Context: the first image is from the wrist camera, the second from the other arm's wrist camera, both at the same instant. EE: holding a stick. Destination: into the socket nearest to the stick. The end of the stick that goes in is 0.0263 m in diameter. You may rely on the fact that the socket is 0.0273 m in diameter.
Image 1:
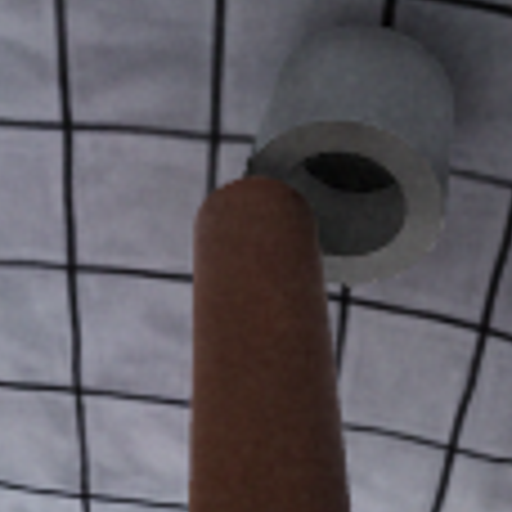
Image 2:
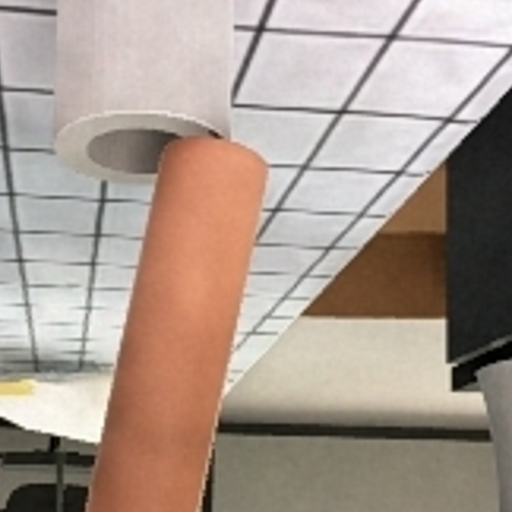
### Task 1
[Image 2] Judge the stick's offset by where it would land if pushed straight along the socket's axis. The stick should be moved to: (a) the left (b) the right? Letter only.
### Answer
a
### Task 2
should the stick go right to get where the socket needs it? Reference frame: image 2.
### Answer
no
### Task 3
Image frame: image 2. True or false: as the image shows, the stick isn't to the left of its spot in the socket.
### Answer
True
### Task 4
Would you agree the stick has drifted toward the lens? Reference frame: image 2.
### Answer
Yes
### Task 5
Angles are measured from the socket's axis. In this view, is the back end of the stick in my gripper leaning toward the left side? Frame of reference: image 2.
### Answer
Yes
